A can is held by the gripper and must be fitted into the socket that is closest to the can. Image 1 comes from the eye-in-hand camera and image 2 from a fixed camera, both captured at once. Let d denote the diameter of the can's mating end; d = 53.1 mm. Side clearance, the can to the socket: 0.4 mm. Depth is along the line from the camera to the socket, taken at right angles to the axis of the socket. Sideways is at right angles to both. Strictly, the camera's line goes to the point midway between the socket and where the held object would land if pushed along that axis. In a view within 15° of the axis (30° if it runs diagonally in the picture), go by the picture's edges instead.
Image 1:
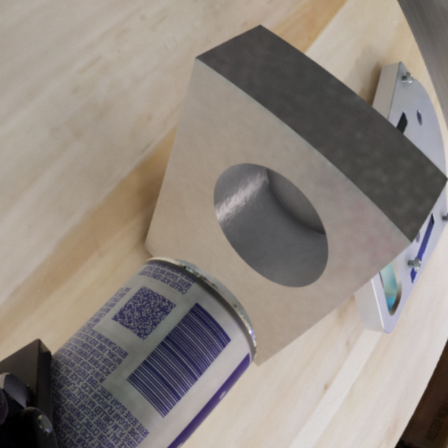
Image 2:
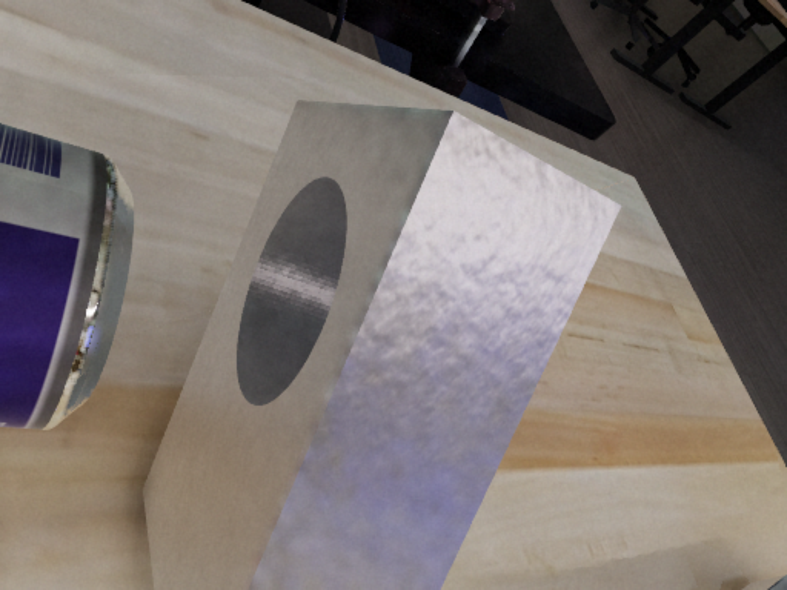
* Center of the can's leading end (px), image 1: (205, 304)
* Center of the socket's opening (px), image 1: (267, 228)
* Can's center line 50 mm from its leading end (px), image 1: (111, 405)
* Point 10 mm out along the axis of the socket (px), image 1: (252, 242)
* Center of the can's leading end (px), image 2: (101, 294)
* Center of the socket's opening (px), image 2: (285, 288)
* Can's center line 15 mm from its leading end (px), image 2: (13, 278)
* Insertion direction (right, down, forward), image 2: [0.82, 0.29, 0.49]
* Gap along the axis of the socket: 36.1 mm
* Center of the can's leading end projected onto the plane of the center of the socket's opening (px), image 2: (269, 341)
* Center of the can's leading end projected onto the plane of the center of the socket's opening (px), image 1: (263, 250)
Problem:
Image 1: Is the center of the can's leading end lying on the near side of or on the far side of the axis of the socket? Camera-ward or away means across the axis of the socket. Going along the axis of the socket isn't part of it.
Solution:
Far side
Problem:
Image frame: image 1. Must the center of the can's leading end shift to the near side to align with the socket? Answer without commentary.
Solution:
Yes
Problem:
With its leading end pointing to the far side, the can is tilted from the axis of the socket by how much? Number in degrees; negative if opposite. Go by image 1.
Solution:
-3.8
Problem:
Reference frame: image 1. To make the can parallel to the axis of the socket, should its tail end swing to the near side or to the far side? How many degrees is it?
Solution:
Near side, 3.8°
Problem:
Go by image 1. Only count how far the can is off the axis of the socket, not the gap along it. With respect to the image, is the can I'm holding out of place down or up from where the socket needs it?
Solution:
down
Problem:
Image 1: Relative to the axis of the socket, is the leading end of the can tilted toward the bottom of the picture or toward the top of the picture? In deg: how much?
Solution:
Up, 6.1°
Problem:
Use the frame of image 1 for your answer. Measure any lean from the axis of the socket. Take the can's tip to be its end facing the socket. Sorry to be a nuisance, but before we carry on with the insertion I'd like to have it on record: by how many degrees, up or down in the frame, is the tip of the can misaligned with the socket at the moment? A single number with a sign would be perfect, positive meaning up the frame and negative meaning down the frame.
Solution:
+6.1°
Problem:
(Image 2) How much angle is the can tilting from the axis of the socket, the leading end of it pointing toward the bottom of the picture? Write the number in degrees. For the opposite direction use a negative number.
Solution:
-5.6
